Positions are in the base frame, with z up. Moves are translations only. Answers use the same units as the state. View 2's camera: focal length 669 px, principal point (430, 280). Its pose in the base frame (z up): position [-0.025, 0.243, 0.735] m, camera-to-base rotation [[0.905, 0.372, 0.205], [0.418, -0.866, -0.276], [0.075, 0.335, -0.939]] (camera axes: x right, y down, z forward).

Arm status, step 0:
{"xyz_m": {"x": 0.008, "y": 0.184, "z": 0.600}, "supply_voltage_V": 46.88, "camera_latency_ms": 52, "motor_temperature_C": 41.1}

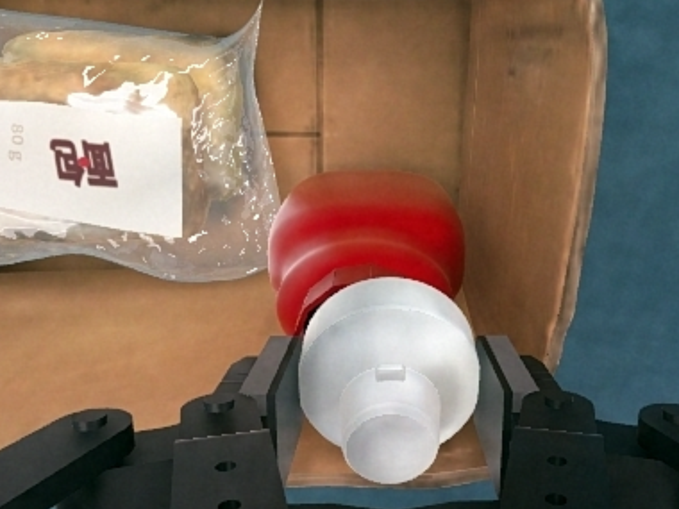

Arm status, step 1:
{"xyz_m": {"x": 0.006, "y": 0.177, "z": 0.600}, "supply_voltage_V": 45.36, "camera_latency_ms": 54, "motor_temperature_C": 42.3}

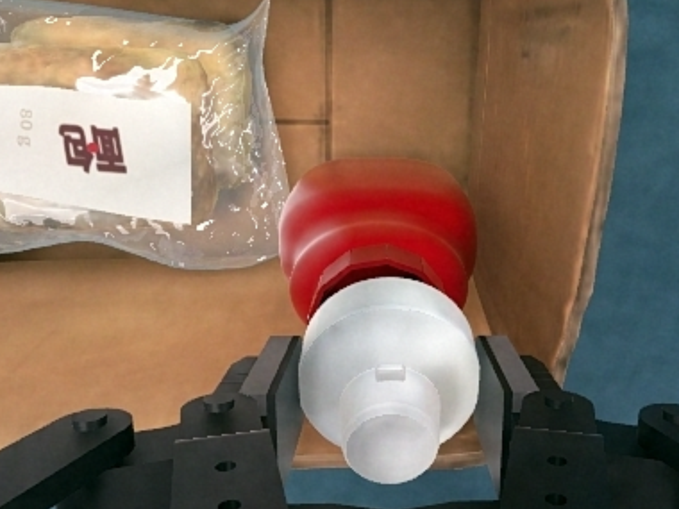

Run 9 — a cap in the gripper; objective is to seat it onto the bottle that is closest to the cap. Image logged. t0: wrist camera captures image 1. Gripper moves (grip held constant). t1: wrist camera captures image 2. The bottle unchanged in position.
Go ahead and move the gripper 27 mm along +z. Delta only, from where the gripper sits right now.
{"x": 0.000, "y": 0.000, "z": 0.027}

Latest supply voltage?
45.36 V

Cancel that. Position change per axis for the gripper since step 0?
{"x": -0.002, "y": -0.007, "z": 0.000}
